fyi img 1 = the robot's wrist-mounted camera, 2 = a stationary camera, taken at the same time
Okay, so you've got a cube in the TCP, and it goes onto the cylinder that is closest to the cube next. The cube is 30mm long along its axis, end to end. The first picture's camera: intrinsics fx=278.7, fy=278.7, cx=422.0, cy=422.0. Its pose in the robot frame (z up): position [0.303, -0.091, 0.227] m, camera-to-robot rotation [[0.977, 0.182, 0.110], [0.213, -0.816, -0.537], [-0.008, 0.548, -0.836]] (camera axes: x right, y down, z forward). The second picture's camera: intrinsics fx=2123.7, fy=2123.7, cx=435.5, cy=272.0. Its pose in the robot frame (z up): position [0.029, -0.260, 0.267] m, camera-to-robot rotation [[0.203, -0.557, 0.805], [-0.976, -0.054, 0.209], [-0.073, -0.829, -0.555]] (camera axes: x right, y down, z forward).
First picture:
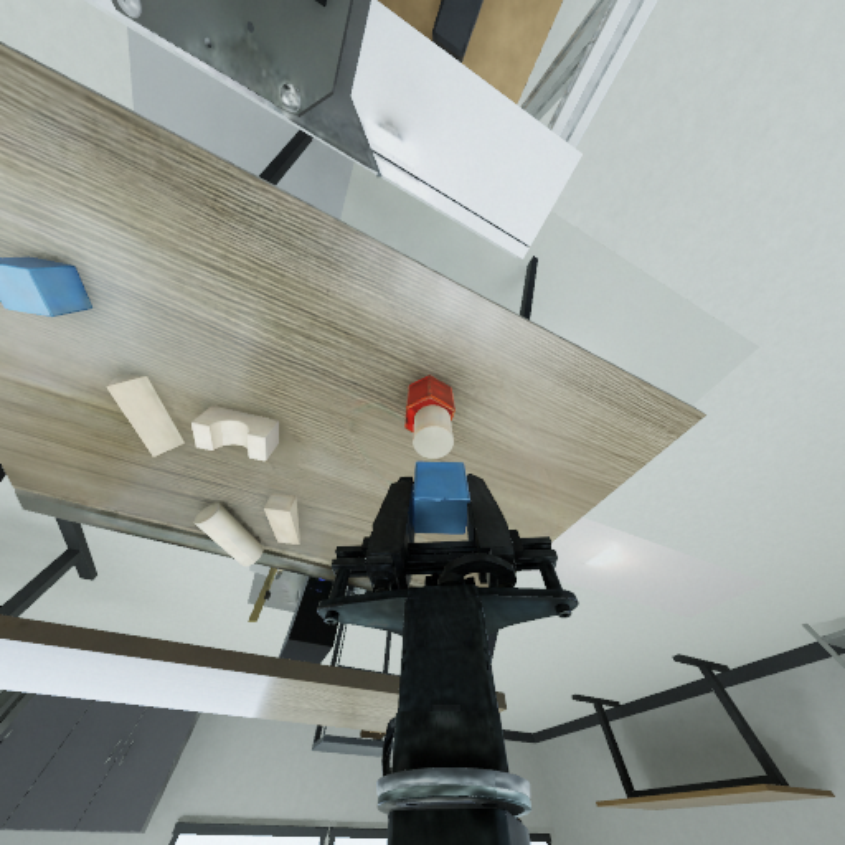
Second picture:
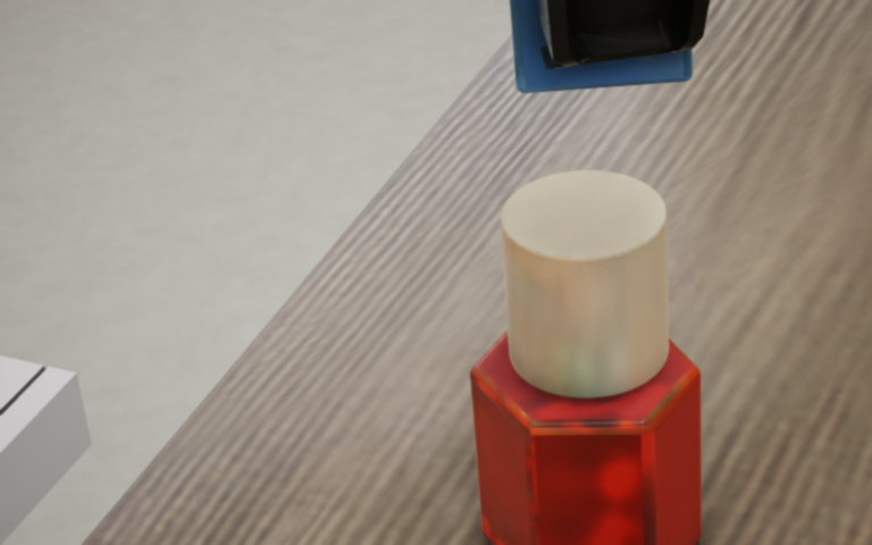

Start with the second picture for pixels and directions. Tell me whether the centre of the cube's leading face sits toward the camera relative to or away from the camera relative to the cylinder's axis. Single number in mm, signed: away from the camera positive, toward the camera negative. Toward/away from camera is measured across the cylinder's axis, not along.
3

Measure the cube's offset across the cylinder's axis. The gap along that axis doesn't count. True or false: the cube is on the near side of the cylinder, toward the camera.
False

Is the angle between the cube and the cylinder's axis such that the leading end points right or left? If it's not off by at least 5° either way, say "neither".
neither
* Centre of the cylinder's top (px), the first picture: [433, 443]
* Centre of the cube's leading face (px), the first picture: [438, 478]
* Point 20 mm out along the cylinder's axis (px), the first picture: [434, 462]
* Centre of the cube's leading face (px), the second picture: [600, 46]
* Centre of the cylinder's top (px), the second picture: [583, 211]
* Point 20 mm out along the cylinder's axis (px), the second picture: [579, 111]
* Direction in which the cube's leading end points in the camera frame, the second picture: [0.09, 0.82, 0.56]
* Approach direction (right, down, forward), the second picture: [0.07, 0.83, 0.56]
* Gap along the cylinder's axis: 30 mm
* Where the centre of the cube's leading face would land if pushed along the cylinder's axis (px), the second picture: [605, 202]
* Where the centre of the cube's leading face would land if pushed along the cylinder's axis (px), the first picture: [437, 447]
